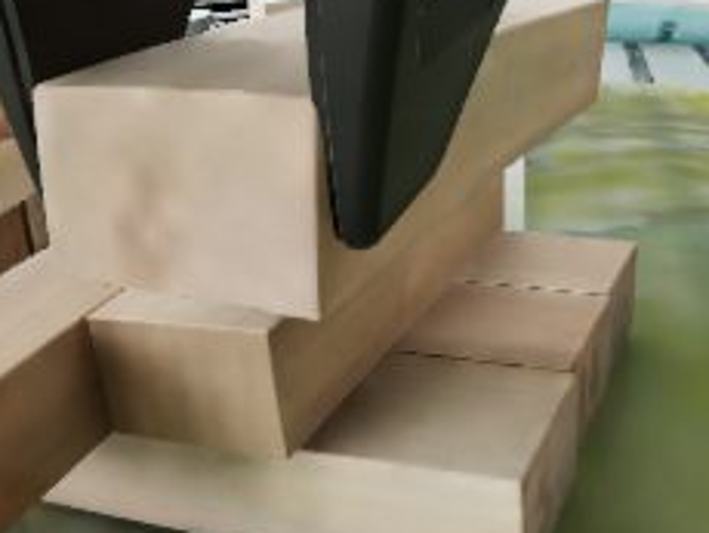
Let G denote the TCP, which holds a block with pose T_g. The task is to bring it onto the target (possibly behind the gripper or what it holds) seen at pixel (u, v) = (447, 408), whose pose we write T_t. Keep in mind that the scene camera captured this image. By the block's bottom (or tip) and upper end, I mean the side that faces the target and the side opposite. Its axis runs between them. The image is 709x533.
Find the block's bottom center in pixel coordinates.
(396, 155)

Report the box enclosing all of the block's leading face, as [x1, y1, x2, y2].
[52, 81, 597, 324]

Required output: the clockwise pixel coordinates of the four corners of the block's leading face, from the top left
(52, 278), (432, 81), (597, 102), (321, 324)

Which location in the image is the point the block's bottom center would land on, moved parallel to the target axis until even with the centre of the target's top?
(410, 395)

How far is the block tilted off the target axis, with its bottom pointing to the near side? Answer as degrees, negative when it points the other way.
-2

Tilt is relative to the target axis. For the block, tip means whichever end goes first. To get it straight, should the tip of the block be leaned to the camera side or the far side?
Lean it 2° to the camera side.

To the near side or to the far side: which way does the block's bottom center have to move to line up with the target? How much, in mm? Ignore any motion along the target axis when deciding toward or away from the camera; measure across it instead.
4 mm to the near side

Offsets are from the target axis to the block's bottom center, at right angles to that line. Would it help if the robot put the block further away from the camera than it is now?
No

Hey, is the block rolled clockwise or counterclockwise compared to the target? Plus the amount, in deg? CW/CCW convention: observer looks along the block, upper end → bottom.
1 degree clockwise

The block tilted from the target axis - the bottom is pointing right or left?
left
